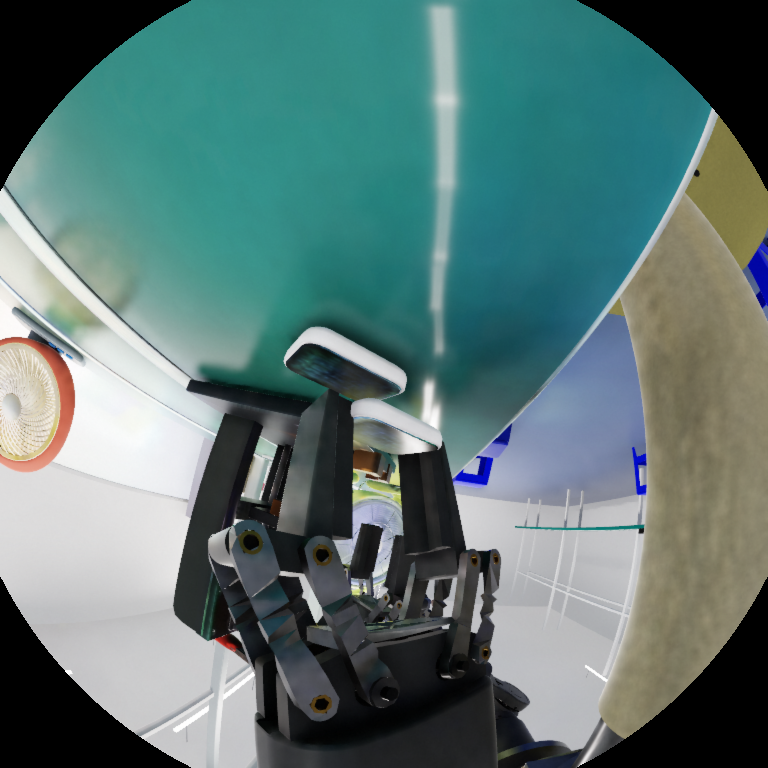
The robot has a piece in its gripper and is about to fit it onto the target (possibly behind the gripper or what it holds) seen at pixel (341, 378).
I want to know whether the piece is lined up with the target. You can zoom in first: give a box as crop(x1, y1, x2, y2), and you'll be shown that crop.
crop(160, 210, 480, 530)
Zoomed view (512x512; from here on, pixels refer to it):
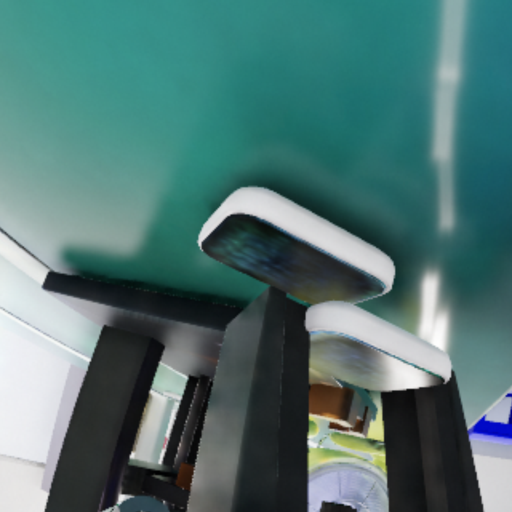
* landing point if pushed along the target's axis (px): (367, 312)
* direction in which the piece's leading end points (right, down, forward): [0.17, -0.88, 0.45]
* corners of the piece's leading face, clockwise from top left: (276, 315), (340, 291), (449, 347), (378, 360)
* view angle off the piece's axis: 70°

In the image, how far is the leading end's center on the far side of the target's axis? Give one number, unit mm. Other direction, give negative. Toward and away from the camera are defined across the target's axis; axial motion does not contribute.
15.8

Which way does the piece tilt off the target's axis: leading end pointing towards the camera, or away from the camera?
away
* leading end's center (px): (362, 332)
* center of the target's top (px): (289, 269)

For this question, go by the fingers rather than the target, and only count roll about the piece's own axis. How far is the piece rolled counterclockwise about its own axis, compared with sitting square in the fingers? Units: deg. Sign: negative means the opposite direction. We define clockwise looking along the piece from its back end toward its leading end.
0
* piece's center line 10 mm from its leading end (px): (356, 364)

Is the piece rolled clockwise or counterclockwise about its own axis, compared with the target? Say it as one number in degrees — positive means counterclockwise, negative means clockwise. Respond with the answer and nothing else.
-5

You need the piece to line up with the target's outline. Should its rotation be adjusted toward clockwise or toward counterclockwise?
It should be adjusted toward counterclockwise.

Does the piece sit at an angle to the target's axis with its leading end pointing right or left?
left

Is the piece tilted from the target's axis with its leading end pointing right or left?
left
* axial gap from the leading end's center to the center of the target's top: 6.2 mm
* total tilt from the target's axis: 4°
